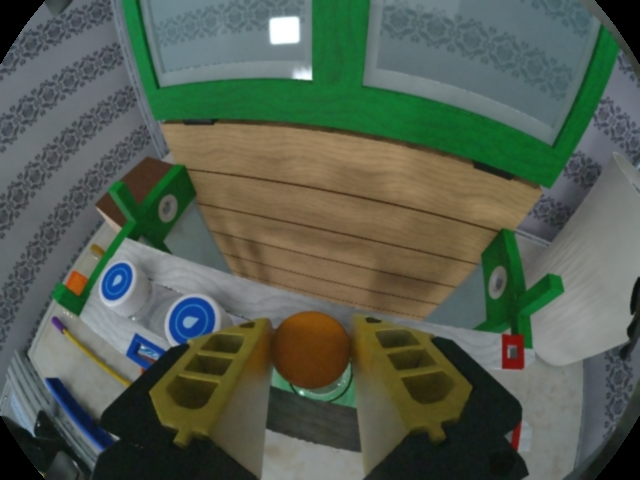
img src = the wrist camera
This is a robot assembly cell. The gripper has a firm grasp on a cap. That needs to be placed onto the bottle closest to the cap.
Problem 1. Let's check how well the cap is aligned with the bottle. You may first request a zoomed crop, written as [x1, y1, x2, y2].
[220, 260, 360, 400]
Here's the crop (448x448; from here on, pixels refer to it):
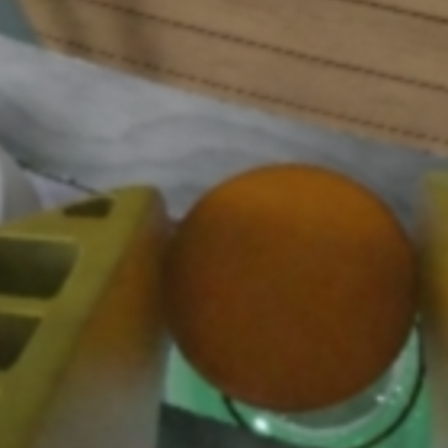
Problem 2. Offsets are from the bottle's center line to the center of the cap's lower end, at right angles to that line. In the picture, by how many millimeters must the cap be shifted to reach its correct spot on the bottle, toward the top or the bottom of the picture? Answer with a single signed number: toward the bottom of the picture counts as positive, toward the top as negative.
+6.0 mm
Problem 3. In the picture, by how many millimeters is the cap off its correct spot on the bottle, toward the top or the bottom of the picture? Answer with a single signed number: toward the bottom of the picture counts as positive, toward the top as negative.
-6.0 mm
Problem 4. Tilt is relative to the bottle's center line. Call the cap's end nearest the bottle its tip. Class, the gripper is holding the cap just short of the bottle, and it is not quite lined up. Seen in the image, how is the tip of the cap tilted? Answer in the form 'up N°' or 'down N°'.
up 4°
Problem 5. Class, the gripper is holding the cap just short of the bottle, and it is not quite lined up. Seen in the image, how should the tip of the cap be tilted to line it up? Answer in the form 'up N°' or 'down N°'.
down 4°
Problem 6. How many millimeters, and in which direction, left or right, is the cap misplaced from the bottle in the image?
3.6 mm, left
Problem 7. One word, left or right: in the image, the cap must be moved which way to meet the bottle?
right
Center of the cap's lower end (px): (291, 298)
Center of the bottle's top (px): (320, 347)
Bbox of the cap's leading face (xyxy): [172, 185, 410, 414]
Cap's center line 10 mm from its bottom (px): (290, 287)
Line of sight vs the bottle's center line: 7°
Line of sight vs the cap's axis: 7°
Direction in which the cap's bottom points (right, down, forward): [-0.02, 0.55, 0.84]
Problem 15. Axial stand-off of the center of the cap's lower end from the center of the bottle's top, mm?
Can't tell exactly from nearly end-on: roughly 0 to 8 mm. A side view would help.
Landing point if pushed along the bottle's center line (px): (291, 302)
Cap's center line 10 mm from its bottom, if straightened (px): (289, 281)
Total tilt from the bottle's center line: 4°
